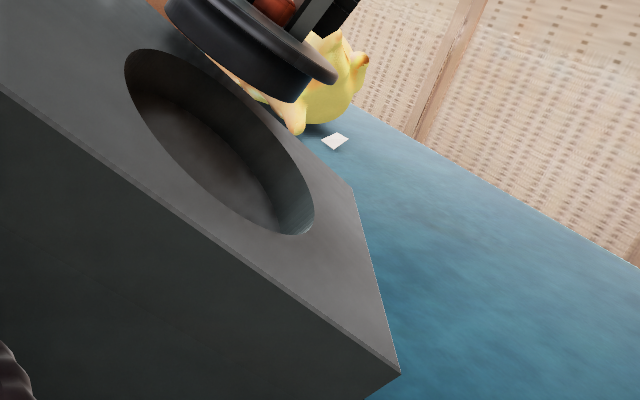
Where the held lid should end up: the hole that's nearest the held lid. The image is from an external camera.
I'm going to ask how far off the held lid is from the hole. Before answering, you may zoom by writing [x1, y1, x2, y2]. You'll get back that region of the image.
[0, 0, 360, 360]
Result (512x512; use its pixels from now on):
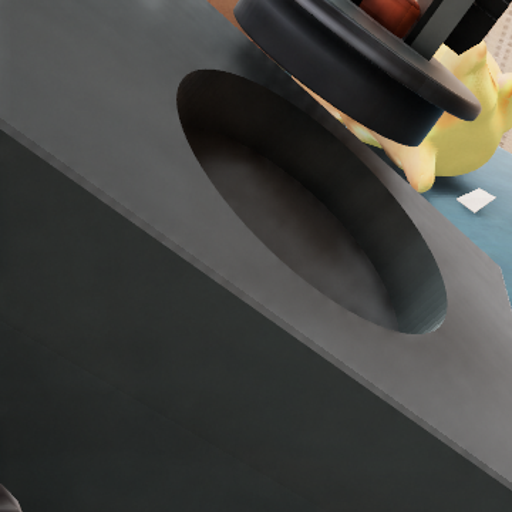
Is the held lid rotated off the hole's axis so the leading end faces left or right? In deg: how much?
Right, 8.7 degrees
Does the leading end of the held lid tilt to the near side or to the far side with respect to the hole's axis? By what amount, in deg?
Near side, 3.3 degrees
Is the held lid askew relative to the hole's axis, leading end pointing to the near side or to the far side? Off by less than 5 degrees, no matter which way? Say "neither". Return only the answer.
neither
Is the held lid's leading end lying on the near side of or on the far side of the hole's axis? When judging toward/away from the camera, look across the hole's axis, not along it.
Far side
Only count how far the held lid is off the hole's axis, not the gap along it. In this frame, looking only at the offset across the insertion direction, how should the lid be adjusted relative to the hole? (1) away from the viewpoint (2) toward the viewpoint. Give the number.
2
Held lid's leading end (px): [332, 79]
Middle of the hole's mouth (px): [329, 198]
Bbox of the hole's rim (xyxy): [177, 69, 447, 334]
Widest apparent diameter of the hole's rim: 356 px
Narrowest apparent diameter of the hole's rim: 128 px
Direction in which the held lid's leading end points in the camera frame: [-0.61, 0.74, 0.30]
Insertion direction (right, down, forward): [-0.72, 0.62, 0.31]
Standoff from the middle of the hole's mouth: 0.0095 m
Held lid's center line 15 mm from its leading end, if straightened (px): [377, 30]
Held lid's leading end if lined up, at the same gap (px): [362, 165]
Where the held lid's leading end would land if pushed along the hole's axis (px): [304, 108]
